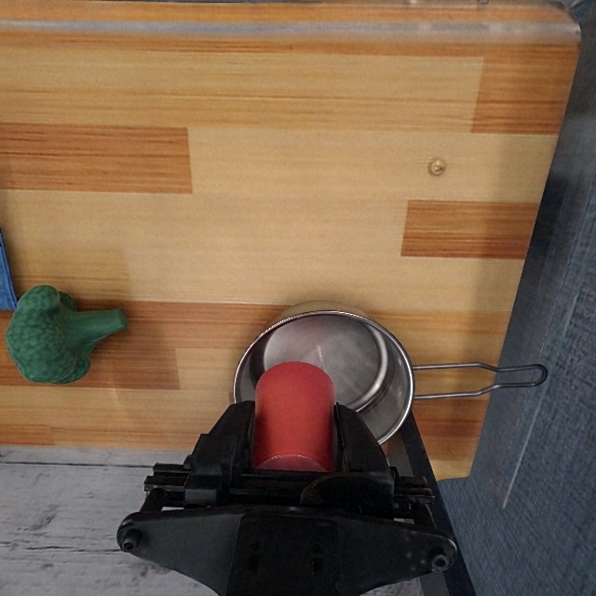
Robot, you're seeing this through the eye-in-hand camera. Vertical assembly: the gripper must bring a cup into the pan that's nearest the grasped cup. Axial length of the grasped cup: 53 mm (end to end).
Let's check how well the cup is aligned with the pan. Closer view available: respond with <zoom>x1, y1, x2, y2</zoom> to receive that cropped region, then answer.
<zoom>220, 160, 560, 500</zoom>
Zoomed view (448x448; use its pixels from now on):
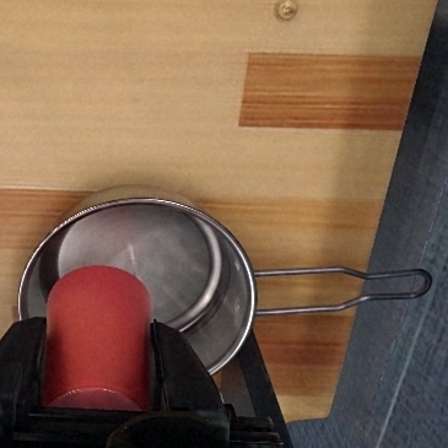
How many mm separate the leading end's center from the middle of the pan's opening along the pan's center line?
1.7 mm
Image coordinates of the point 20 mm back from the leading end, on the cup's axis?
(98, 345)
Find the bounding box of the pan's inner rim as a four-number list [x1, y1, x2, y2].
[26, 205, 247, 389]
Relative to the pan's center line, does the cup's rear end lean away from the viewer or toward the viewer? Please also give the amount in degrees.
4.1° away
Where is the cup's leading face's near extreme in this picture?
(97, 264)
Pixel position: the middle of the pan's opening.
(136, 305)
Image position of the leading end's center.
(99, 307)
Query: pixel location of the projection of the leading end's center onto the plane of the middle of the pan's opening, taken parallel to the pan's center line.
(99, 305)
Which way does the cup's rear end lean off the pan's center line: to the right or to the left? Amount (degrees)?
0.9° left
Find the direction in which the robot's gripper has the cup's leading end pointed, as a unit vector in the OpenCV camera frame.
[0.03, -0.45, 0.90]
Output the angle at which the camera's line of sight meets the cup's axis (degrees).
41.0
